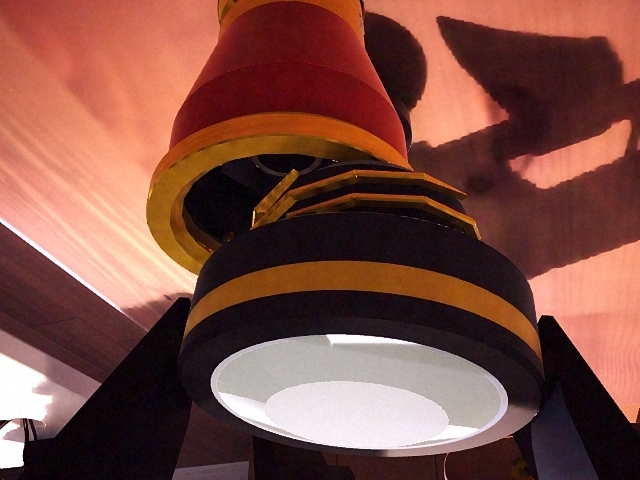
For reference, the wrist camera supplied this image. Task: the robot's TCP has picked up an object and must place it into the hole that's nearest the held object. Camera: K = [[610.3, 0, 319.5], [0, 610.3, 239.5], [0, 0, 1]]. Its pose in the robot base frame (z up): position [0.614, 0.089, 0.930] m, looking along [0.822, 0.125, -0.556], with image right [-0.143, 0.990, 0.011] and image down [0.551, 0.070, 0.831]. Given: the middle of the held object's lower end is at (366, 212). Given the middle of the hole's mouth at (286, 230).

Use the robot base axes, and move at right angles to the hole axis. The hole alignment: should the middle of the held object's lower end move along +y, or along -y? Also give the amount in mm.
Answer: -y, 13 mm

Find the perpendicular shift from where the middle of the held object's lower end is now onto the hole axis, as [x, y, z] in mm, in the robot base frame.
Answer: [13.7, -13.0, 0.0]

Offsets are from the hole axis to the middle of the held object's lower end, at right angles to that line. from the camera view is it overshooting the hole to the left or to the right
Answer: to the right

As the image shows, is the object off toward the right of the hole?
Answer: Yes
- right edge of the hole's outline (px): (398, 228)
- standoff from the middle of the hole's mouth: 4 mm
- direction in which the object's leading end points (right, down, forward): [0.09, -0.81, 0.58]

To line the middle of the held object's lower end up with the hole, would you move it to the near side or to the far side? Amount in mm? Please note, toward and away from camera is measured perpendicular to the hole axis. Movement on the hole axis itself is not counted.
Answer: far side, 11 mm

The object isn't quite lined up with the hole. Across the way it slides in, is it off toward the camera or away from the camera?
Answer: toward
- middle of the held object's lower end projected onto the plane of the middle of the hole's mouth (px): (365, 193)

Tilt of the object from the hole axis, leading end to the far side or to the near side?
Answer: far side

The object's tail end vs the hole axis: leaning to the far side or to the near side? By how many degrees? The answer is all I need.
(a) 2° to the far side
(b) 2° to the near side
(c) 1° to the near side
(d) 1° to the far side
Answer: b
